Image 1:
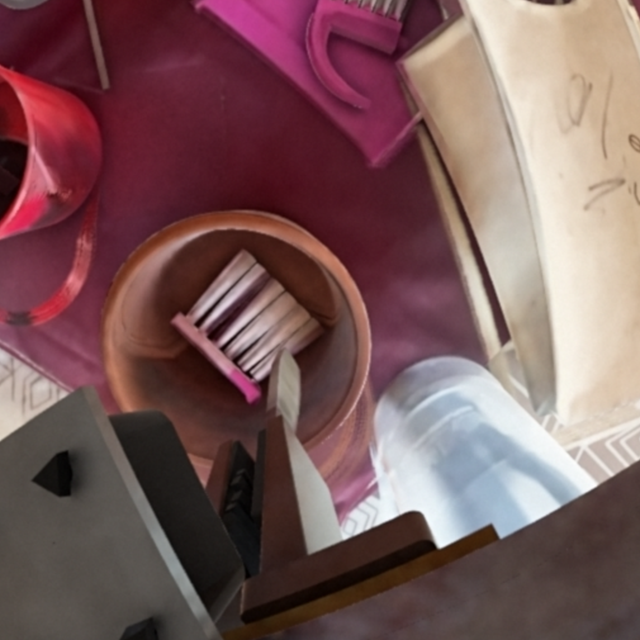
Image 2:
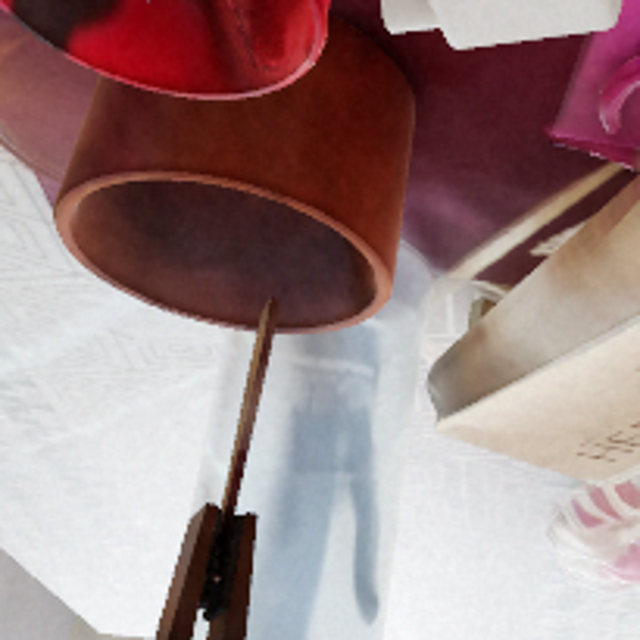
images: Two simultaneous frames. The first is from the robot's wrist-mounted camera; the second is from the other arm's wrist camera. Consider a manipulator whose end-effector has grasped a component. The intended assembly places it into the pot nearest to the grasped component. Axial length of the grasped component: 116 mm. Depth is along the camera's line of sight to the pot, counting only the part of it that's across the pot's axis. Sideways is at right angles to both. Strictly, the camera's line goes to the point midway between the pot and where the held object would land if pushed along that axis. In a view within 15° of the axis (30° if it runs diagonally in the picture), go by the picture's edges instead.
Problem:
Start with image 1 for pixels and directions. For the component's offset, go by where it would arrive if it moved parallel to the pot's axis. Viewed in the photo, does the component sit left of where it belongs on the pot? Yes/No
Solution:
No
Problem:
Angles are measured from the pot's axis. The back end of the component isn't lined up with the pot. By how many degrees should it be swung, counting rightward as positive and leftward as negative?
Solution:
+3°
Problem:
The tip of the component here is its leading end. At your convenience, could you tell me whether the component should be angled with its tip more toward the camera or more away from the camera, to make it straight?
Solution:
Toward
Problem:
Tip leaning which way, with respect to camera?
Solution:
Away from the camera.
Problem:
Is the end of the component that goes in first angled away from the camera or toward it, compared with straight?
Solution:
away
